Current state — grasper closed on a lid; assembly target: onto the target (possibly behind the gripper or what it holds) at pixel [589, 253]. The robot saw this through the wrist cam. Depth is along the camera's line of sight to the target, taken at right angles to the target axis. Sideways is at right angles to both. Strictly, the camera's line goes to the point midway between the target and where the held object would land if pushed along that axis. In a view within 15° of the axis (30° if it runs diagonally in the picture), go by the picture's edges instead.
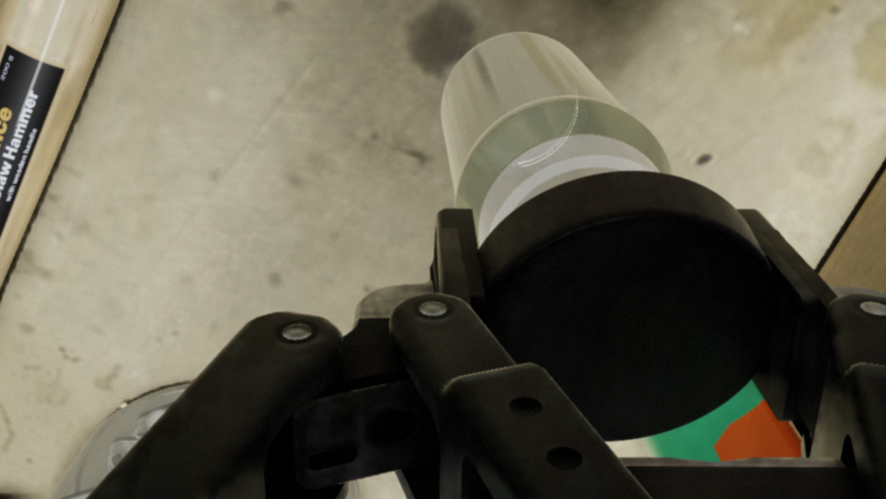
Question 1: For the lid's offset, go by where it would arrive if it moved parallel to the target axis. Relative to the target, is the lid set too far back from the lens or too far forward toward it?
Too far forward toward the lens, 2.9 mm.
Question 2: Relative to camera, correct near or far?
Far
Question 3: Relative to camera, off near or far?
Near
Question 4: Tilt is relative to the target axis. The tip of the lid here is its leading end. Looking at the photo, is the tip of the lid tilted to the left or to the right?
To the right.
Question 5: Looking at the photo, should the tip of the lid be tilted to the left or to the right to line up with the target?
To the left.
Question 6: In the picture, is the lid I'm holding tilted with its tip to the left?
No
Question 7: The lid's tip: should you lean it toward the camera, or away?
away
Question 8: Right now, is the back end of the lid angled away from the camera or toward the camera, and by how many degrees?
Away from the camera, 11.2 degrees
